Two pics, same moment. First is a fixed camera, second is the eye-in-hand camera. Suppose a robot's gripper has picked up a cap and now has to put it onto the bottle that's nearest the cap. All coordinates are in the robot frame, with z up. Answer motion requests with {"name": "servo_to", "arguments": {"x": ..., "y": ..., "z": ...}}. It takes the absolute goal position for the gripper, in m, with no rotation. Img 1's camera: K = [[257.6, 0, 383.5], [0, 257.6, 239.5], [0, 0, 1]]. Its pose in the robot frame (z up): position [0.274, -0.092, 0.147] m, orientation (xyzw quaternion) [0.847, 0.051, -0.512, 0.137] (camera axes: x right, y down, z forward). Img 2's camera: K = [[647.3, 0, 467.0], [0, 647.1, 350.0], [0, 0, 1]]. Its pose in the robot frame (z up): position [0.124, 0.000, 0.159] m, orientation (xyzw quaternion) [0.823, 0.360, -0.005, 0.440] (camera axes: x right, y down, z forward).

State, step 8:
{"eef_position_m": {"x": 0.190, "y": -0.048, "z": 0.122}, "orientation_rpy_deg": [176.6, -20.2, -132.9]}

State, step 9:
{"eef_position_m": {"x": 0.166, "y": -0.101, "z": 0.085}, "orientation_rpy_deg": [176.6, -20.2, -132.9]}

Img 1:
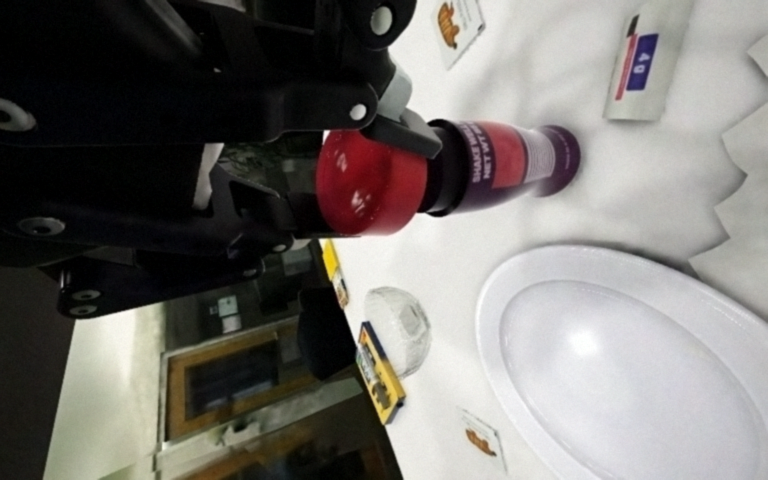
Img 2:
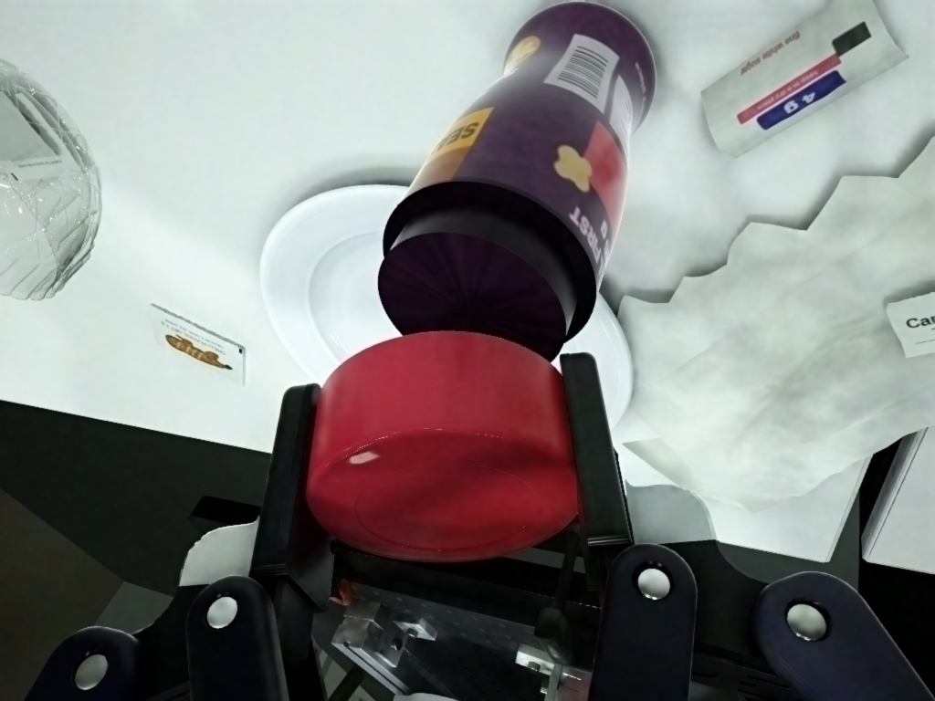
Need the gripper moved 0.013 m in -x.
{"name": "servo_to", "arguments": {"x": 0.153, "y": -0.101, "z": 0.085}}
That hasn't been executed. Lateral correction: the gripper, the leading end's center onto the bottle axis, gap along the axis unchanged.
{"name": "servo_to", "arguments": {"x": 0.160, "y": -0.098, "z": 0.085}}
